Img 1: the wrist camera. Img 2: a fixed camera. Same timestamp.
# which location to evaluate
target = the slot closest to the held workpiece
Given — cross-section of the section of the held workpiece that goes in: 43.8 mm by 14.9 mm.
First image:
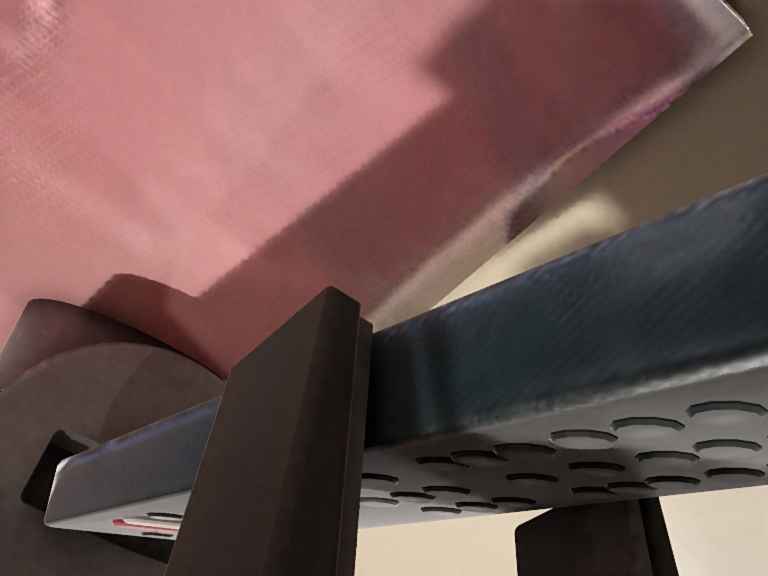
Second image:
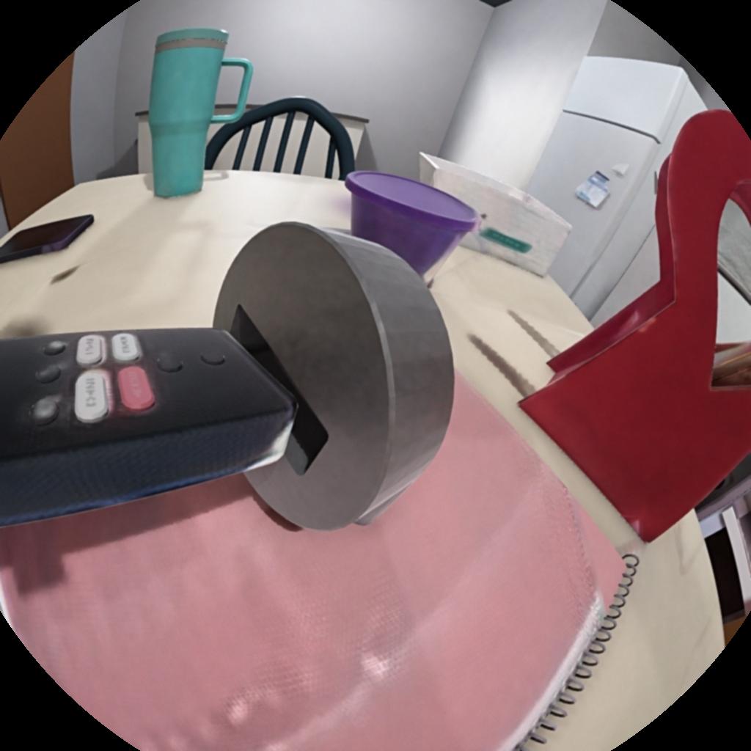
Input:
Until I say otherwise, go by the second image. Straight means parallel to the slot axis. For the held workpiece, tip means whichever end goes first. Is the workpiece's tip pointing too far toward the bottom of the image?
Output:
Yes
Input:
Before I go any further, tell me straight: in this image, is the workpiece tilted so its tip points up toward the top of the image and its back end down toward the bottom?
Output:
No
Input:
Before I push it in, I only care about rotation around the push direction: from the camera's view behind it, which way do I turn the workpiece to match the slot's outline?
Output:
Clockwise
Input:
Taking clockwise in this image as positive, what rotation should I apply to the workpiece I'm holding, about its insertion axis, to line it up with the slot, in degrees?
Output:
+16°
